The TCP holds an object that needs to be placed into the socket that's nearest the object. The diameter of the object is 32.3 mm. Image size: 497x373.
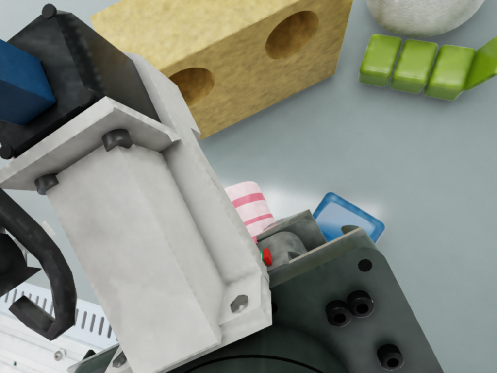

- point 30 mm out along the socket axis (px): (205, 127)

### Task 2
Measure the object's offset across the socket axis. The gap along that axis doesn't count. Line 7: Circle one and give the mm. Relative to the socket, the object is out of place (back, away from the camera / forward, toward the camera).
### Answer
Back, away from the camera, 1.7 mm

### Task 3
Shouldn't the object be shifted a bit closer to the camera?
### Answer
Yes
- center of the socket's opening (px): (187, 89)
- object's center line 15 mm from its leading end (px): (241, 215)
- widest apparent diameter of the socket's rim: 59 px
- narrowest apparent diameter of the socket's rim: 36 px
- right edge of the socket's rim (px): (214, 77)
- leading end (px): (231, 192)
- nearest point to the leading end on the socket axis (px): (234, 190)
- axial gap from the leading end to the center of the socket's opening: 74.7 mm
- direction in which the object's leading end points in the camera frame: [-0.40, -0.88, 0.26]
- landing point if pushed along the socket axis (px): (185, 91)
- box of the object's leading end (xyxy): [207, 179, 255, 204]
